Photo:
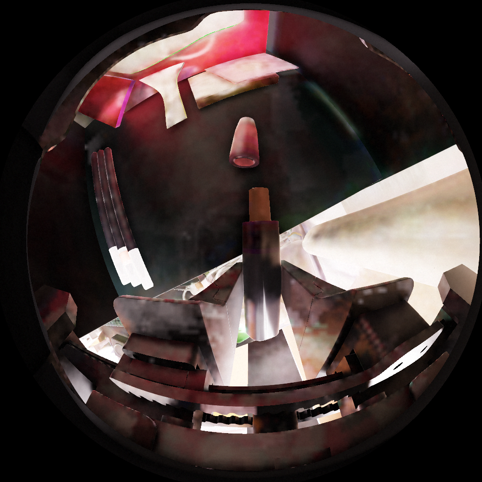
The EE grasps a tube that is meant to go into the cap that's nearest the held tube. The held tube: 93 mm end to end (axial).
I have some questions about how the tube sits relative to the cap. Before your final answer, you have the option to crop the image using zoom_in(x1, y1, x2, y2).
zoom_in(190, 130, 320, 260)
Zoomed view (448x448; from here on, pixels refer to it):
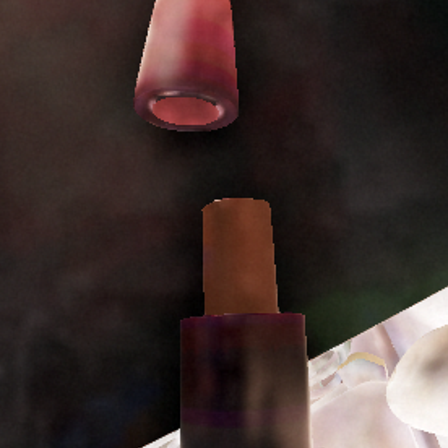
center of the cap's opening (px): [185, 111]
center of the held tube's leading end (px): [235, 204]
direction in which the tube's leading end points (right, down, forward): [-0.05, -1.00, -0.07]
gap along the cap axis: 18.0 mm
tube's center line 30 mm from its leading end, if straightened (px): [224, 379]
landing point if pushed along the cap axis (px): [240, 112]
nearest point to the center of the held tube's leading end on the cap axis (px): [178, 203]

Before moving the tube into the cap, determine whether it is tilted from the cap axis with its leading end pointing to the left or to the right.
left

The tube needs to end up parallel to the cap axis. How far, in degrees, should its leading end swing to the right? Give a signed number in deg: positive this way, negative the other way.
7

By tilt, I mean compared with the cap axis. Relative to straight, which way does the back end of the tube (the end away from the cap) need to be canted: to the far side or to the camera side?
Camera side
